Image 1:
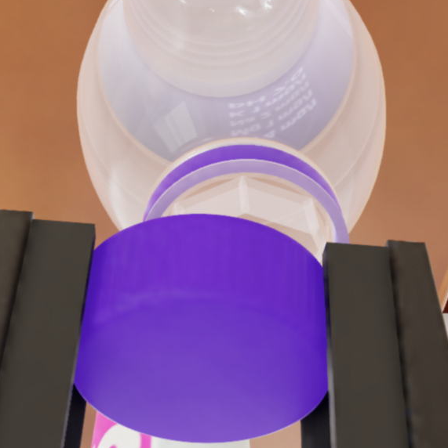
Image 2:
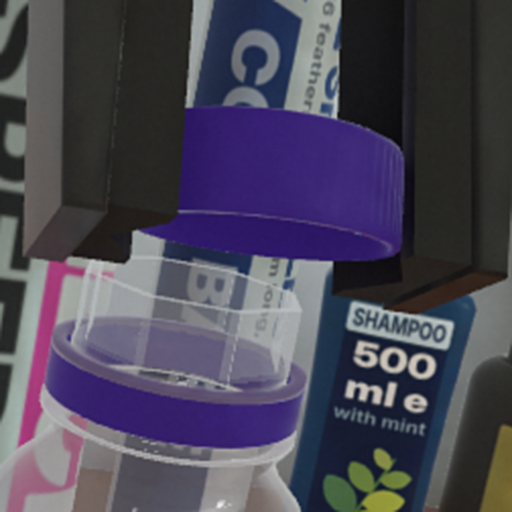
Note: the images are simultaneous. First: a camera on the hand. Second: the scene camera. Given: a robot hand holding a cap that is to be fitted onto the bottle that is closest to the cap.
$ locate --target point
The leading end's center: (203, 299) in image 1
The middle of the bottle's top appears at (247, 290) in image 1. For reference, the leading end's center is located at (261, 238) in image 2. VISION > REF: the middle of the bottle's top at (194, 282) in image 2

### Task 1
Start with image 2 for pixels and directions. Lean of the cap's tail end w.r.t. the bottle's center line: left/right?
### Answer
Left
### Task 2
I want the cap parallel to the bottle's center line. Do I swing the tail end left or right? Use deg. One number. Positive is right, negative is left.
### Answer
4.6
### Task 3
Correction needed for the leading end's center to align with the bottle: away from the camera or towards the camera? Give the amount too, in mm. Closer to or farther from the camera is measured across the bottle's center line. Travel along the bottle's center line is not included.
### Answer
1 mm away
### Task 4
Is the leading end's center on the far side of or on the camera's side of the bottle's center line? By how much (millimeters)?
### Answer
1 mm to the camera's side
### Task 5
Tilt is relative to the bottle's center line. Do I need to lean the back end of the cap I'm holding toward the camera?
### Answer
Yes.
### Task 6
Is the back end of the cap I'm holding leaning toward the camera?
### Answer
No.
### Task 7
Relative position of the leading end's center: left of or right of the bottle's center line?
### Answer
Right
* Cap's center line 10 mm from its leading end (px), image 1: (200, 366)
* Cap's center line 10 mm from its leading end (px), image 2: (270, 155)
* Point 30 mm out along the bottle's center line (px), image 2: (242, 31)
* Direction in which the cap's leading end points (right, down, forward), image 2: [-0.11, 0.99, -0.13]
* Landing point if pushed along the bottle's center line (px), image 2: (250, 294)
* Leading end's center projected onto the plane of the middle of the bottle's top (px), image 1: (203, 270)
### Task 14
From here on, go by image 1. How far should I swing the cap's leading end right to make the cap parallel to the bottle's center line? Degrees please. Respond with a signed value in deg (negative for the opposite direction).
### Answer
-3.3
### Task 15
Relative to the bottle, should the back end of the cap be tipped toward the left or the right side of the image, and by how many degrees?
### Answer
Toward the right side, 3.3 degrees
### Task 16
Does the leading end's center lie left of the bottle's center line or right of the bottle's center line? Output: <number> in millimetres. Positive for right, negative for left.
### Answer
-6
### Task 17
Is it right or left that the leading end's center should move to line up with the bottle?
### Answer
Right
